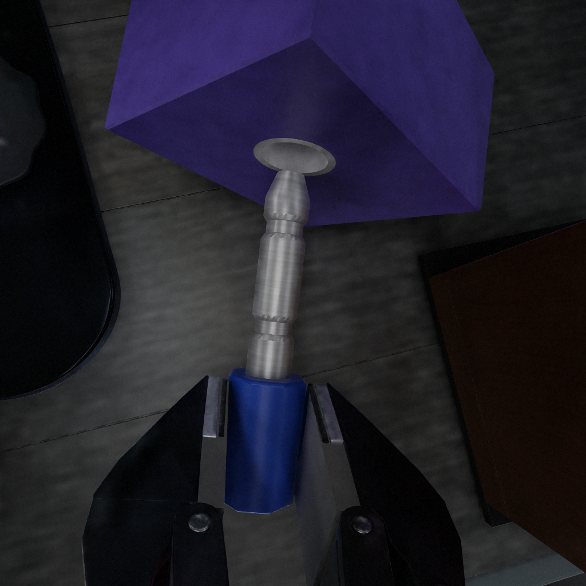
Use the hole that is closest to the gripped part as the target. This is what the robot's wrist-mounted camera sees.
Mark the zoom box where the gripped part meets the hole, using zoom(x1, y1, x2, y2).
zoom(150, 70, 430, 350)
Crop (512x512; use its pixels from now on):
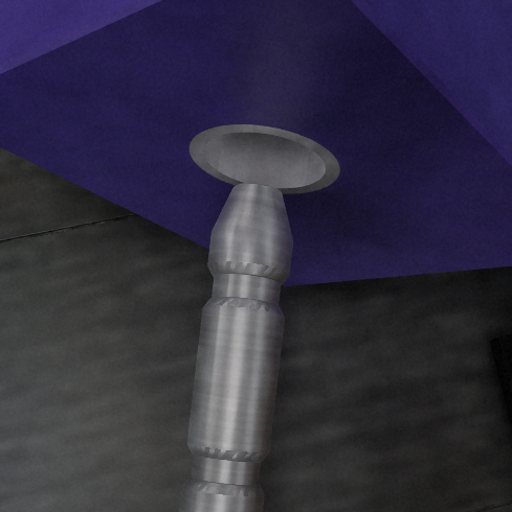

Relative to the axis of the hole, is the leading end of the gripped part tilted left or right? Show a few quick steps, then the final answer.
Leading end at [257, 189]
30 mm back along its center line: [234, 394]
If it were straight, that would be at [226, 391]
The difference has a component of 8.5 px right
At about 7.0 px/mm, that's 8.5 / 7.0 = 1.2 mm
Its rear end leans asin(1.2 / 30) = 2° that way, so its leading end points left
=> Left

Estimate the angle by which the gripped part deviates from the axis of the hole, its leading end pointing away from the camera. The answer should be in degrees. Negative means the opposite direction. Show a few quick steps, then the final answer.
Leading end at [257, 189]
30 mm back along its center line: [234, 394]
If it were straight, that would be at [226, 391]
The difference has a component of 3.1 px away from the camera
At about 0.94 px/mm, that's 3.1 / 0.94 = 3.3 mm
Its rear end leans asin(3.3 / 30) = 6° that way, so its leading end points toward the camera
=> -6

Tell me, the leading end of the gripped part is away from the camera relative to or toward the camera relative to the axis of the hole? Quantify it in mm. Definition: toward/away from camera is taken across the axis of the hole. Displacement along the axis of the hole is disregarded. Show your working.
Leading end at [257, 189], hole at [264, 162]
Gap along the axis ≈ 3.4 mm
Pushed straight in, it lands at [261, 167]
Its miss has a component of 5.6 px away from the camera
Scale that way ≈ 2.92 px/mm
Offset = 5.6 / 2.92 = 1.9 mm
=> Away, 1.9 mm
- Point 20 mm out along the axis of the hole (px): [243, 296]
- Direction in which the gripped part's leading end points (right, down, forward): [0.11, -0.99, 0.01]
